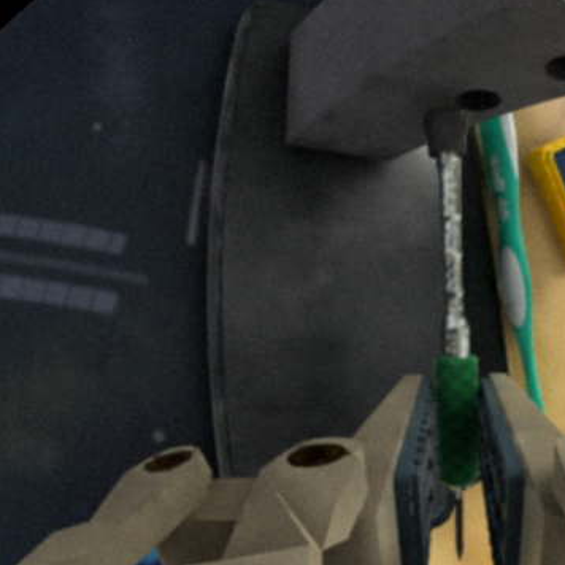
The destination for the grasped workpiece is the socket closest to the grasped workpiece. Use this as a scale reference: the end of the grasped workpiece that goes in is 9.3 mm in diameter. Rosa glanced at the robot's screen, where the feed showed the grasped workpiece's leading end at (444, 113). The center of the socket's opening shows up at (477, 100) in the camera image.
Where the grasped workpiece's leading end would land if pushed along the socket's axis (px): (443, 96)
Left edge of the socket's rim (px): (453, 101)
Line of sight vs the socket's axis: 60.2°
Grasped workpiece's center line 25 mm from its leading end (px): (450, 221)
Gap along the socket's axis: 4.6 mm
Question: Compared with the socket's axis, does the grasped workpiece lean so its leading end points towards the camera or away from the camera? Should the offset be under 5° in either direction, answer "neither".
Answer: Towards
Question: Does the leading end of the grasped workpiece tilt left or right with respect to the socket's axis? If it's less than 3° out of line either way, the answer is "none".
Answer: none
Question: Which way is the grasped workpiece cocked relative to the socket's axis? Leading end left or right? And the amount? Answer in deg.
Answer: 0.3° right
